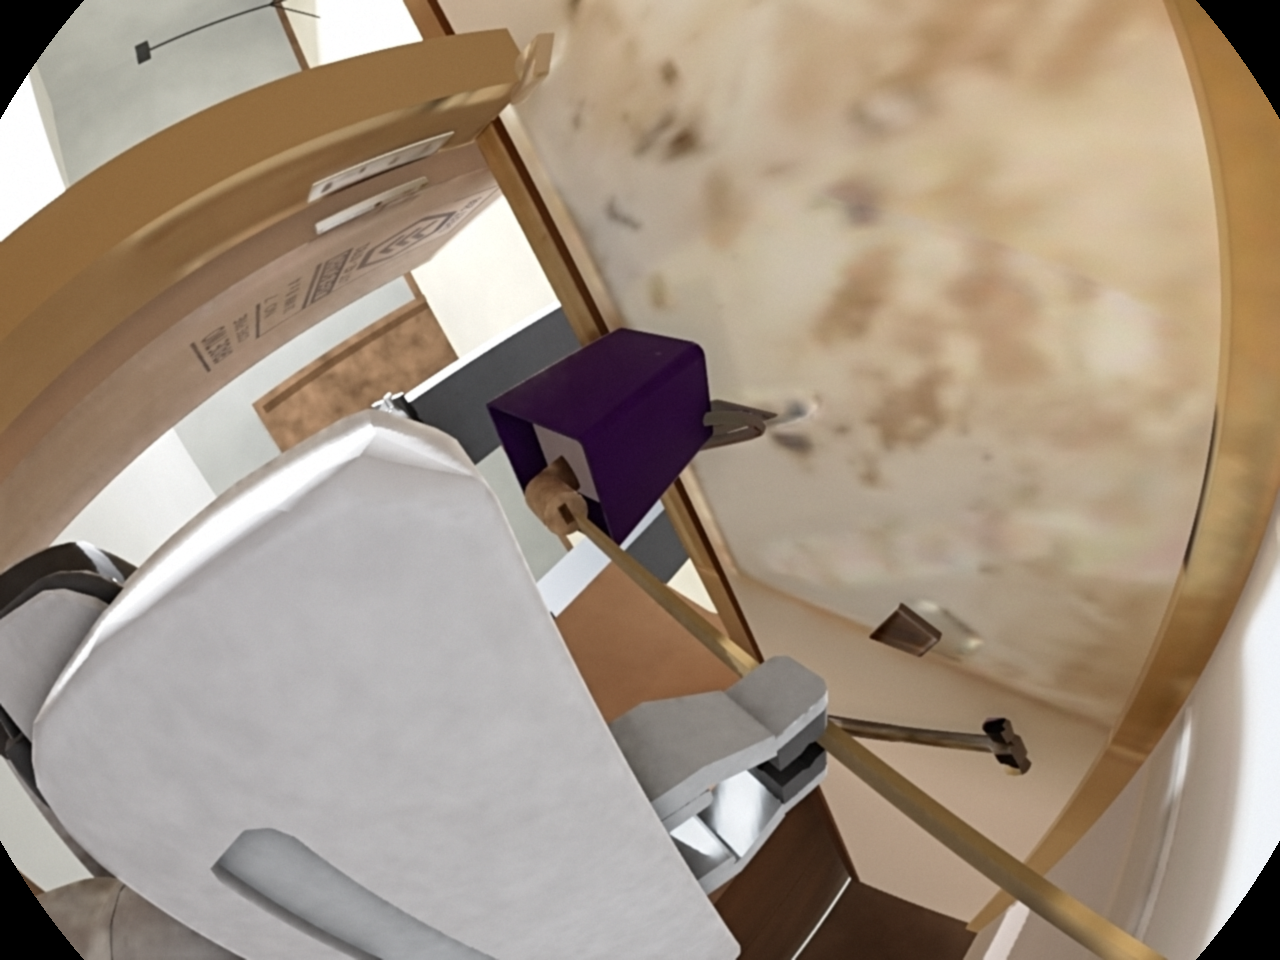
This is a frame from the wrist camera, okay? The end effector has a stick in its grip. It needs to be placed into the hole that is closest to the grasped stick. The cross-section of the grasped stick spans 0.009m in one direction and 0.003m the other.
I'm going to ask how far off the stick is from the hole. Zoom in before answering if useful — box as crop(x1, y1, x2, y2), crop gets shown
crop(530, 470, 630, 570)
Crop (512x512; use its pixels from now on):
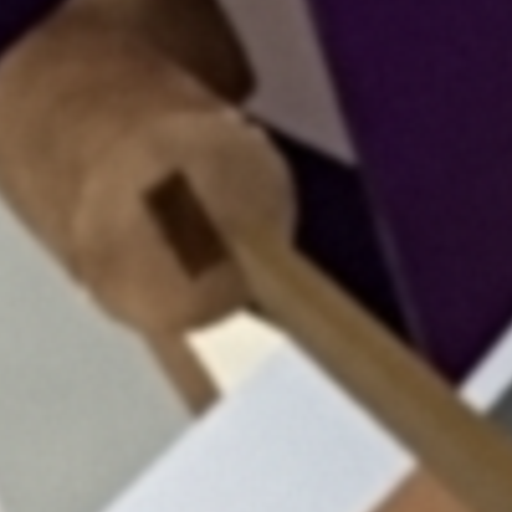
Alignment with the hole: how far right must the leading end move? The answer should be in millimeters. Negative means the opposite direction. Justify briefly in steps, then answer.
Leading end at (259, 267), hole at (185, 225)
Gap along the axis ≈ 12.0 mm
Pushed straight in, it lands at (214, 226)
Its miss has a component of 28.8 px right
Scale that way ≈ 9.98 px/mm
Offset = 28.8 / 9.98 = 2.9 mm
Final answer: -2.9
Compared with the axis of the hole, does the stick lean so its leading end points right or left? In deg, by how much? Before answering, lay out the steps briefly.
Leading end at (259, 267)
30 mm back along its center line: (394, 390)
If it were straight, that would be at (394, 384)
The difference has a component of 0.4 px right
At about 11.42 px/mm, that's 0.4 / 11.42 = 0.0 mm
Its tail end leans asin(0.0 / 30) = 0° that way
Final answer: 0 degrees
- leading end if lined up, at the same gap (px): (230, 265)
